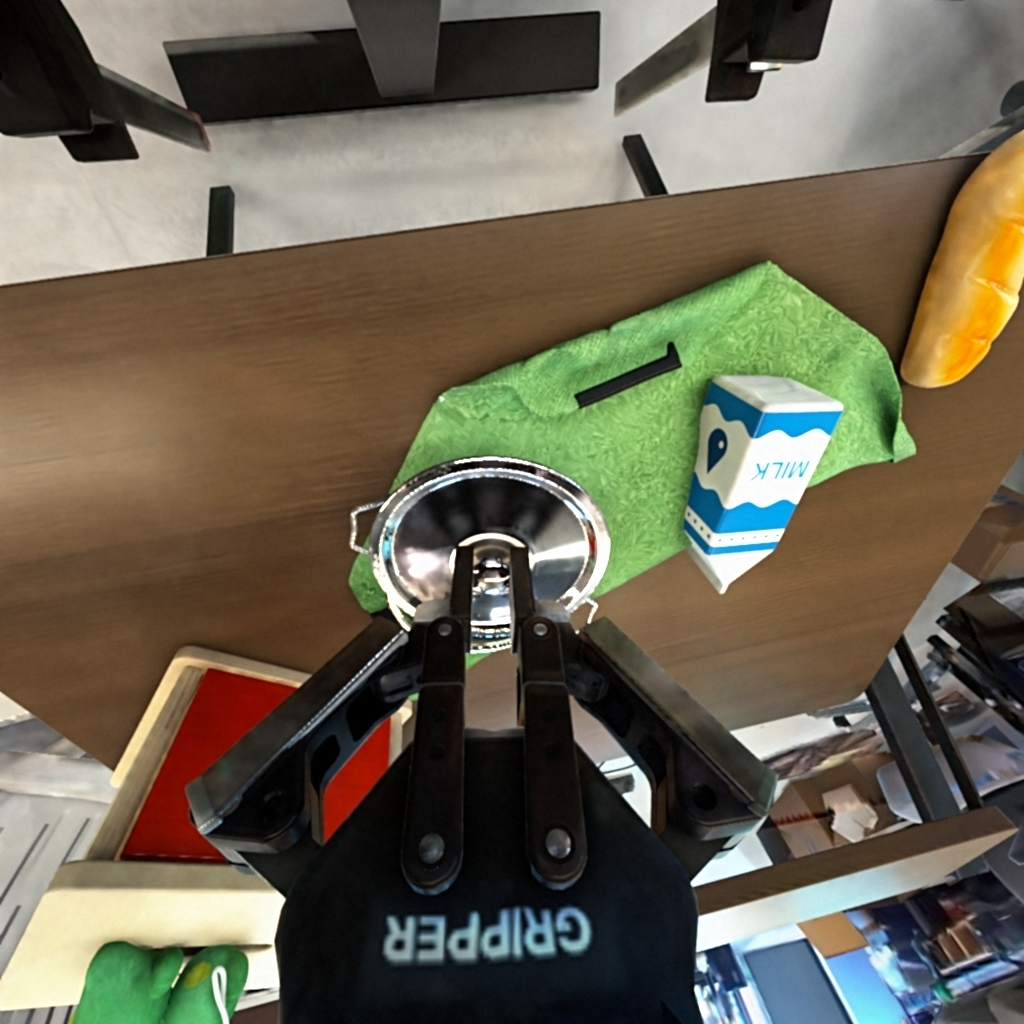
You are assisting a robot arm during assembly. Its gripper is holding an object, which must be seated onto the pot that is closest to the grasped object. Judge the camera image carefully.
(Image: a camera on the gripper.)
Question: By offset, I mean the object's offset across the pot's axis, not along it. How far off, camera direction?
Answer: 29.9 mm too close to the camera.

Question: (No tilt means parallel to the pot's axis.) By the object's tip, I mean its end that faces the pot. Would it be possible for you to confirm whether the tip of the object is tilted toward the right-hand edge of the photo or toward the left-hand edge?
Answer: It is tilted toward the right-hand edge.
